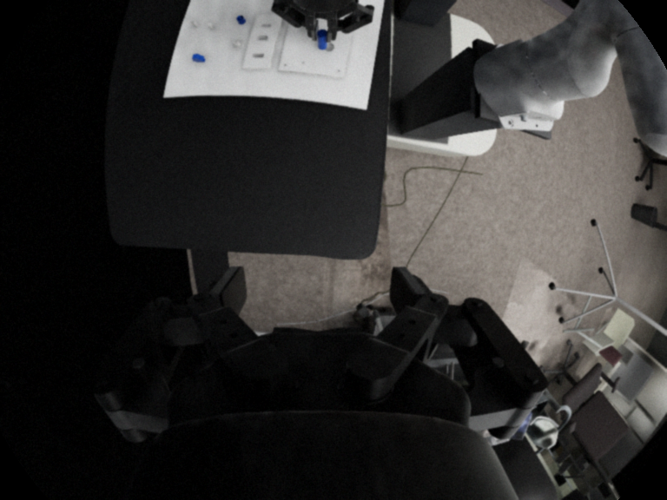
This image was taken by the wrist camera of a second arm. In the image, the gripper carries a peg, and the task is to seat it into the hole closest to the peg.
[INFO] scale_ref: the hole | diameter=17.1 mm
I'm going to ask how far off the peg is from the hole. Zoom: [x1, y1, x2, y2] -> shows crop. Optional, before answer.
[270, 0, 370, 100]
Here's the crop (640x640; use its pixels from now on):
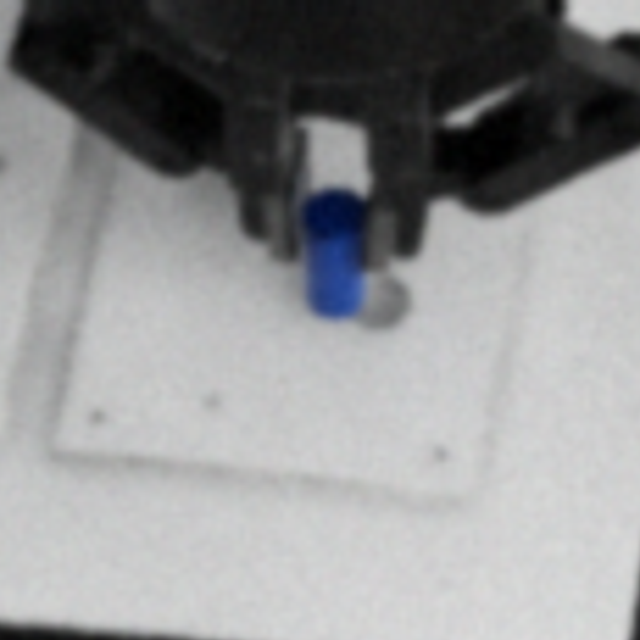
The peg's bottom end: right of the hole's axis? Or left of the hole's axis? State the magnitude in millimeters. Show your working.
Lower end at (335, 296), hole at (377, 301)
Gap along the axis ≈ 0.7 mm
Pushed straight in, it lands at (335, 297)
Its miss has a component of 42.4 px left
Scale that way ≈ 3.82 px/mm
Offset = 42.4 / 3.82 = 11.1 mm
Answer: left, 11.1 mm
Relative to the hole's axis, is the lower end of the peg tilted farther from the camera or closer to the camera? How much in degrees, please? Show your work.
If it were straight, the peg would be seen about 26° from end-on
It's seen about 27° from end-on
Its back end leans 27 - 26 = 1° farther from the camera, so its lower end points closer to the camera
Answer: closer, 1°
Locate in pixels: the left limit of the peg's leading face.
(304, 296)
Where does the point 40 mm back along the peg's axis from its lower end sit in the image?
(335, 229)
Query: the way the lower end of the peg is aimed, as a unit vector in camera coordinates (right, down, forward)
[-0.04, -0.31, 0.95]
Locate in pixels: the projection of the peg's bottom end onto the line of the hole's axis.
(377, 300)
